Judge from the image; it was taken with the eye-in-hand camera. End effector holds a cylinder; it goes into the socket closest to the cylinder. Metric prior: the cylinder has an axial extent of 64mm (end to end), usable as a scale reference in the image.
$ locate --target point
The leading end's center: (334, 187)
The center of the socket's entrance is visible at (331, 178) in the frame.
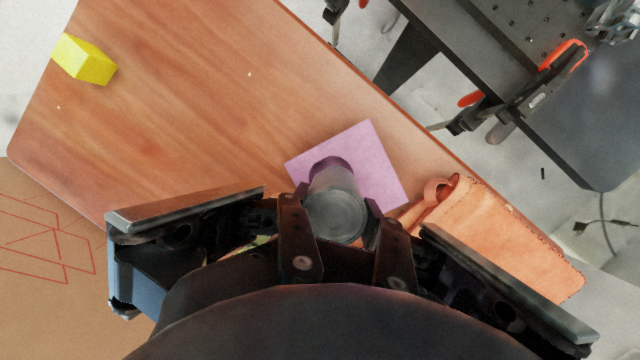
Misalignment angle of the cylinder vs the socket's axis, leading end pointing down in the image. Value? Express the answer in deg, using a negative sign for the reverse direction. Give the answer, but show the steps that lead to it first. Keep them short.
Leading end at (334, 187)
50 mm back along its center line: (333, 209)
If it were straight, that would be at (335, 202)
The difference has a component of 7.4 px down in the image
At about 1.38 px/mm, that's 7.4 / 1.38 = 5.4 mm
Its back end leans asin(5.4 / 50) = 6° that way, so its leading end points up in the image
Answer: -6
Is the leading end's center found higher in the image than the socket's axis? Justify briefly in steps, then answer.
Leading end at (334, 187), socket at (331, 178)
Gap along the axis ≈ 6.9 mm
Pushed straight in, it lands at (334, 186)
Its miss has a component of 7.7 px down in the image
Scale that way ≈ 1.02 px/mm
Offset = 7.7 / 1.02 = 7.5 mm
Answer: No
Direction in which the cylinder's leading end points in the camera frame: [0.07, -0.27, 0.96]
